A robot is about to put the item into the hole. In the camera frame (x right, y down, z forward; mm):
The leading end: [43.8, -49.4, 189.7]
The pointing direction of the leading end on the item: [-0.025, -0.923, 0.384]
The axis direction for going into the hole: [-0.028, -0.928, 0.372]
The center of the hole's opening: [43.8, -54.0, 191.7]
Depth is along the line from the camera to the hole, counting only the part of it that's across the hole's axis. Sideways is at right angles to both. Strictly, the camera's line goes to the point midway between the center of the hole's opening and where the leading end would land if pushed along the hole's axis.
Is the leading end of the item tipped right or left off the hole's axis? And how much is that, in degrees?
0.0 degrees
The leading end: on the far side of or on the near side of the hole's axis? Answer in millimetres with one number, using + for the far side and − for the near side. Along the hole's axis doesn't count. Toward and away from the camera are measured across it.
-0.1
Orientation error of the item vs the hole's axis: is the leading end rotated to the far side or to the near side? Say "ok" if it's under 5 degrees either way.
ok
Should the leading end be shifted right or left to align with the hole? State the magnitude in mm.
right, 0.1 mm
